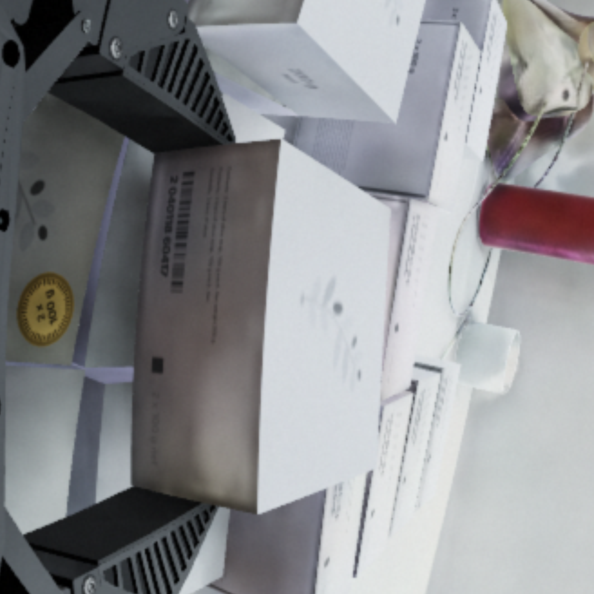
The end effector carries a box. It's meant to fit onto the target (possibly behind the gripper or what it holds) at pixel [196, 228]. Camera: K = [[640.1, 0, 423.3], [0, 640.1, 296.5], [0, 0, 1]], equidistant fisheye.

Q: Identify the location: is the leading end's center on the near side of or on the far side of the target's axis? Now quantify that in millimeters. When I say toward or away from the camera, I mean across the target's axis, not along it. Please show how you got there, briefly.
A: Leading end at (218, 326), target at (196, 228)
Gap along the axis ≈ 15.7 mm
Pushed straight on, it lands at (185, 317)
Its miss has a component of 8.0 px to the far side
Scale that way ≈ 1.69 px/mm
Offset = 8.0 / 1.69 = 4.7 mm
Final answer: 4.7 mm to the far side
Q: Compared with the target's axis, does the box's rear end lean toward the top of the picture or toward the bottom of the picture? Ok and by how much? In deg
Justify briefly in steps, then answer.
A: Leading end at (218, 326)
30 mm back along its center line: (291, 330)
If it were straight, that would be at (289, 344)
The difference has a component of 14.3 px toward the top of the picture
At about 2.98 px/mm, that's 14.3 / 2.98 = 4.8 mm
Its rear end leans asin(4.8 / 30) = 9° that way, so its leading end points toward the bottom of the picture
Final answer: 9° up
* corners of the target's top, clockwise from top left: (154, 49), (286, 129), (237, 365), (83, 368)
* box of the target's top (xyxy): [83, 49, 286, 368]
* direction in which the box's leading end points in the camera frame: [-0.95, -0.02, 0.30]
